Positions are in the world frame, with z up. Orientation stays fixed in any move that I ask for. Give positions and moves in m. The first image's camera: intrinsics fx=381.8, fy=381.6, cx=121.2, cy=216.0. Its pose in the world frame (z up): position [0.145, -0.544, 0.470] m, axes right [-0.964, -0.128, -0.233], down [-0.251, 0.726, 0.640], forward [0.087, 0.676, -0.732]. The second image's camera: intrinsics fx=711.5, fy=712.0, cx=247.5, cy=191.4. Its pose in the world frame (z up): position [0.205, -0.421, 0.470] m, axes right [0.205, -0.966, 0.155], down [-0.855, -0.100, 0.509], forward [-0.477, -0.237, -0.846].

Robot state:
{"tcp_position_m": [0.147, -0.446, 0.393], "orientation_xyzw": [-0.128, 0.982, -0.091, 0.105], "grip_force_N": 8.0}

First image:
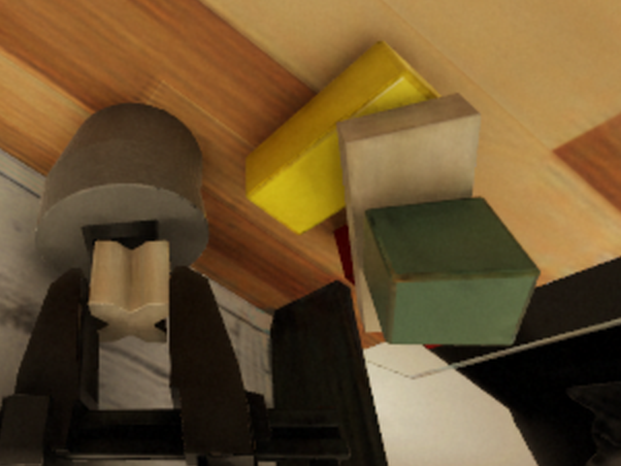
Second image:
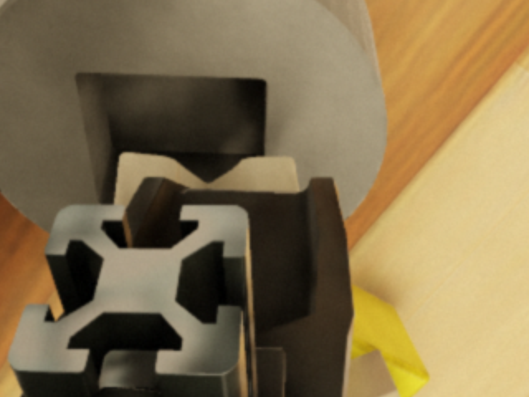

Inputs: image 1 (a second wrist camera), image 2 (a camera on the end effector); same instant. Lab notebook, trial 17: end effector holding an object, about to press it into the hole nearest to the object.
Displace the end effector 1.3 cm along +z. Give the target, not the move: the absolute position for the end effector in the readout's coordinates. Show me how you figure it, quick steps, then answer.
Now at [0.147, -0.446, 0.393]
Move by [0.000, 0.000, 0.013]
x: 0.147 + 0.000 = 0.147
y: -0.446 + 0.000 = -0.446
z: 0.393 + 0.013 = 0.406
=> [0.147, -0.446, 0.406]
